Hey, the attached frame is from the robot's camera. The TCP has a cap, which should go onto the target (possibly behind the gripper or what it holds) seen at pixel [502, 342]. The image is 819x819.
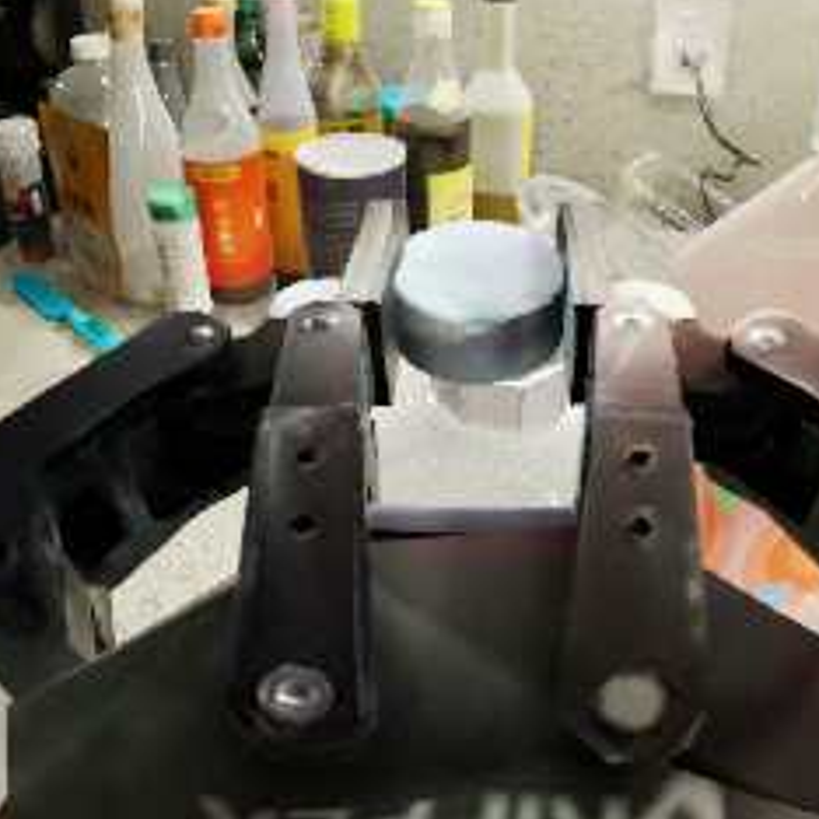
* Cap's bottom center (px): (476, 326)
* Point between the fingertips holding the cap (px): (478, 245)
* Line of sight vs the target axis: 53.4°
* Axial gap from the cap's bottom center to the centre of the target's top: 2.1 mm
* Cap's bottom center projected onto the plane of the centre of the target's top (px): (476, 335)
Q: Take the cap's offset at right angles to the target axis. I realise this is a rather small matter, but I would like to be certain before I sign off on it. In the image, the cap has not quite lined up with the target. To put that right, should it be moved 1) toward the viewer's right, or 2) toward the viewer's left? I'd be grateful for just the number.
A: 1
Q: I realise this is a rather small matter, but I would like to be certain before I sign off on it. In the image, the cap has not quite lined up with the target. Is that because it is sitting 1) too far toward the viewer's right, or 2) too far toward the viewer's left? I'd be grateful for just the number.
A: 2
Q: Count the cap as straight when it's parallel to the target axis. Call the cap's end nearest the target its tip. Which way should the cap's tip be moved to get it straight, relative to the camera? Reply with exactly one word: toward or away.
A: toward
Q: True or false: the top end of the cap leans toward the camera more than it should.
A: True
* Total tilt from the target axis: 4.8°
